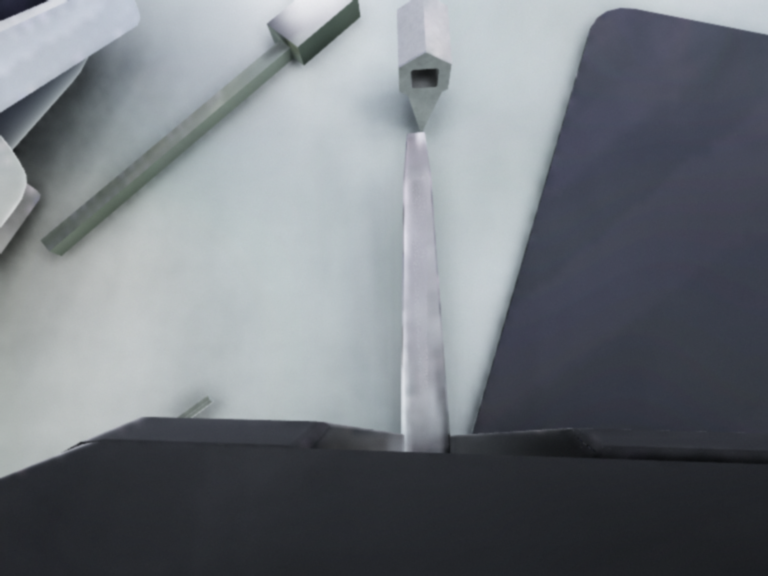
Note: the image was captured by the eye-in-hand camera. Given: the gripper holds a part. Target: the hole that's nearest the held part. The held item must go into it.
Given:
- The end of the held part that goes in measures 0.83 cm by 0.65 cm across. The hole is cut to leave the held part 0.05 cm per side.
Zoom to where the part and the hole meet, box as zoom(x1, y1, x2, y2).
zoom(280, 30, 490, 240)
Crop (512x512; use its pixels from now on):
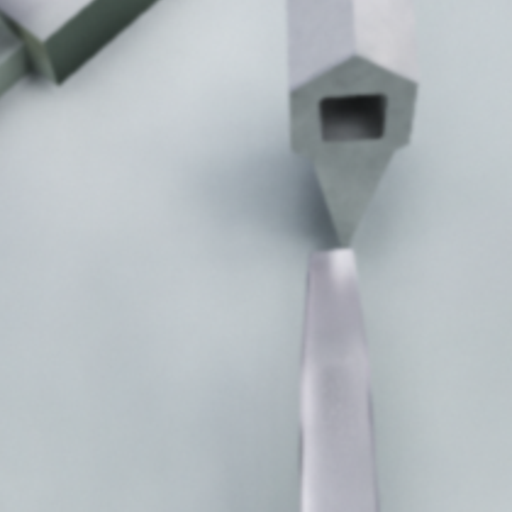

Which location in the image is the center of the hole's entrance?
(352, 118)

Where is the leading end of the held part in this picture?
(331, 261)

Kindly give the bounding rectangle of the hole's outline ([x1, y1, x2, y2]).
[318, 93, 387, 142]

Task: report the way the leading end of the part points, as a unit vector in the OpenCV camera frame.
[-0.01, -0.98, 0.21]

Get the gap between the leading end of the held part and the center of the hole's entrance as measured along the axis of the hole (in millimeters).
22.8

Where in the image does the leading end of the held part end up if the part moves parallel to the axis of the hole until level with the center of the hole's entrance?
(325, 121)

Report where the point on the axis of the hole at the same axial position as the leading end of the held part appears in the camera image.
(359, 259)

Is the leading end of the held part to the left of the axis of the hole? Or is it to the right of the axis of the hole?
left

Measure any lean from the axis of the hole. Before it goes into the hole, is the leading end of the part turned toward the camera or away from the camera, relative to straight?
toward

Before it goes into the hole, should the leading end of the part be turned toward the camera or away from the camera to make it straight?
away

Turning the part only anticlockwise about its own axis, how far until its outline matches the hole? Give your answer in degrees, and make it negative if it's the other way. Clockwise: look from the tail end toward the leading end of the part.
-4

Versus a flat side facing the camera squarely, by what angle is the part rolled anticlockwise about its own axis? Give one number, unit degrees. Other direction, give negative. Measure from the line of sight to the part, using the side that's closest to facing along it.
1
